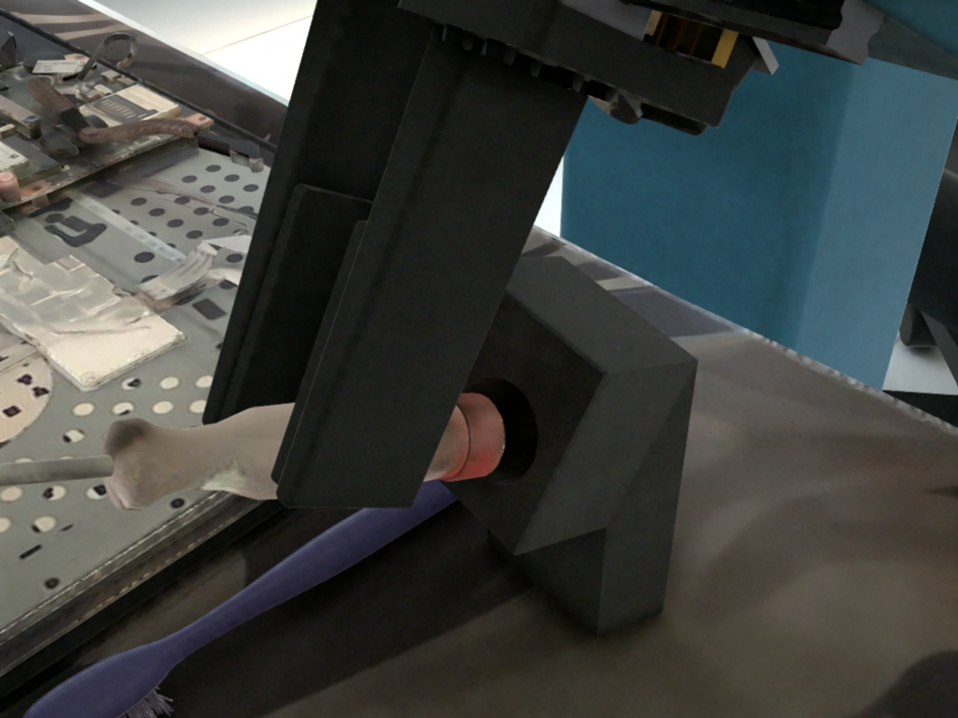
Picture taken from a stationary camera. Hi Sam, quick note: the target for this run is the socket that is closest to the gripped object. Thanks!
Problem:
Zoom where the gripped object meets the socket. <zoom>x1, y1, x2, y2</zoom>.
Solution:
<zoom>230, 170, 630, 570</zoom>
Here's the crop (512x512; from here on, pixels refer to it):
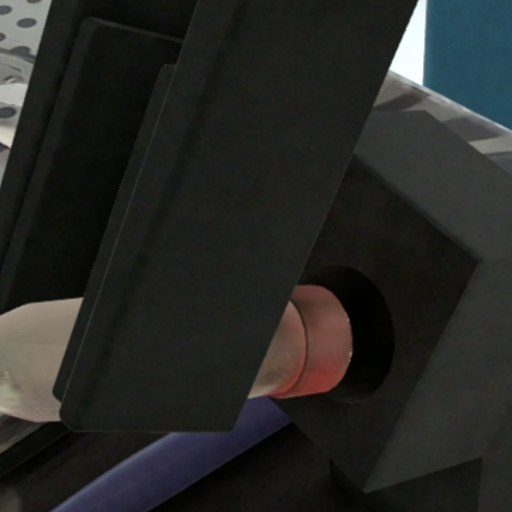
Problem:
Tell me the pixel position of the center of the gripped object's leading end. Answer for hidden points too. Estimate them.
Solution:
x=323, y=338
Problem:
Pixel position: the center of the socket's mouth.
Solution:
x=340, y=333
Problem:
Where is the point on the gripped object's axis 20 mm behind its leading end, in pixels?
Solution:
x=207, y=348
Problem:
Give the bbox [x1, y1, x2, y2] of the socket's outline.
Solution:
[290, 264, 394, 403]
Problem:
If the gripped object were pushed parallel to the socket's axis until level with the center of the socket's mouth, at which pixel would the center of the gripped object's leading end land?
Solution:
x=341, y=334
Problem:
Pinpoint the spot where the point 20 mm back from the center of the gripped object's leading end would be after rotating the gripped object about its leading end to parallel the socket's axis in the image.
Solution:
x=218, y=358
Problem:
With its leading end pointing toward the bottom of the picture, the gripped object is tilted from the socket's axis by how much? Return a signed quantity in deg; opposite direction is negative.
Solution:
5
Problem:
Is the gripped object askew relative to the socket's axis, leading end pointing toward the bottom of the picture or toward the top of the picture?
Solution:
Down
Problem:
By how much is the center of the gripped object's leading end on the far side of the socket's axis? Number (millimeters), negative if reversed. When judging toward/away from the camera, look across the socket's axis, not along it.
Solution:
-0.2
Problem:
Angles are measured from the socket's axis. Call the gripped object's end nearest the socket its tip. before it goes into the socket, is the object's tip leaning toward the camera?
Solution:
yes
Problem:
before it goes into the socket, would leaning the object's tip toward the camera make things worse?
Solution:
yes
